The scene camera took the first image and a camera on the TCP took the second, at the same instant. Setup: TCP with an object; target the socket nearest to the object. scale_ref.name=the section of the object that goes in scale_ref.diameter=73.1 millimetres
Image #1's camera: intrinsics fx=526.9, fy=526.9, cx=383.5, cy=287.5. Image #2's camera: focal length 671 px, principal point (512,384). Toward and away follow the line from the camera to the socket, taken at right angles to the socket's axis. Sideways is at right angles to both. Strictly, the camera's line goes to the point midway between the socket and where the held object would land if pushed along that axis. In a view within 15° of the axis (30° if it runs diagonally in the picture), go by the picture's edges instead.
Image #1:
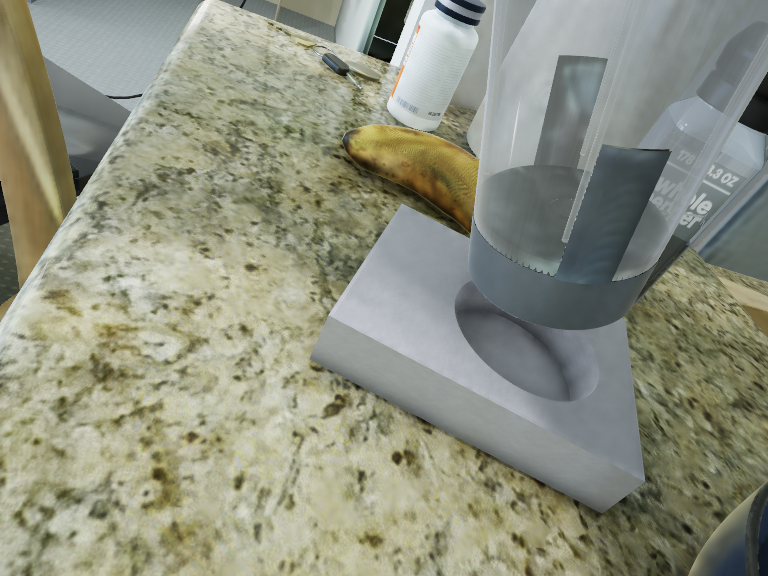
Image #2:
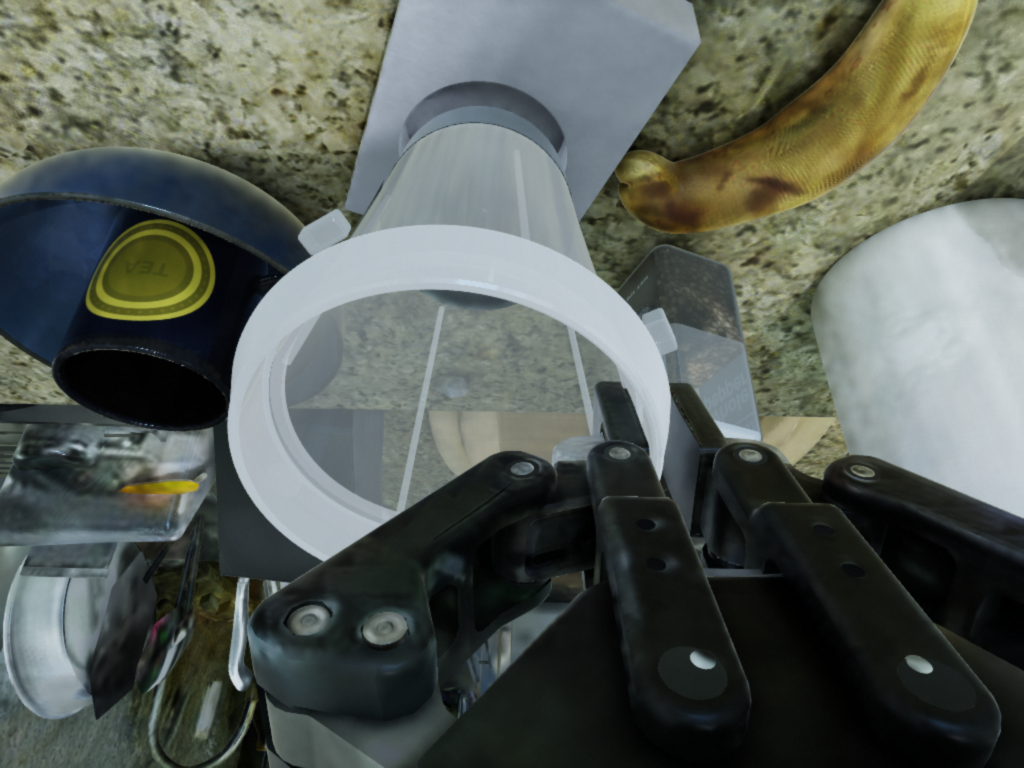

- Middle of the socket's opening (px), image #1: (527,333)
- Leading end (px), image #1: (549,273)
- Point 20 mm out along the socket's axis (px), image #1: (550,304)
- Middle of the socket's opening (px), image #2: (483,158)
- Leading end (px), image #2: (481,193)
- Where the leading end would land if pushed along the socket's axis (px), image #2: (485,139)
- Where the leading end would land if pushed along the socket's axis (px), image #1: (508,327)
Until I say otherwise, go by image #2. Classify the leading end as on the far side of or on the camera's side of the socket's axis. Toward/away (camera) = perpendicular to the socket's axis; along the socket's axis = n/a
Camera's side
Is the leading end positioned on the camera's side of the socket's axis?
Yes
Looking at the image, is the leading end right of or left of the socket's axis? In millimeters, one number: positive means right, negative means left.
0
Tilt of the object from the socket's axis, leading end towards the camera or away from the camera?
Away
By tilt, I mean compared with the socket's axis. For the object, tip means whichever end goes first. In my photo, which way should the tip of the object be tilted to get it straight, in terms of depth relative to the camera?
Toward the camera
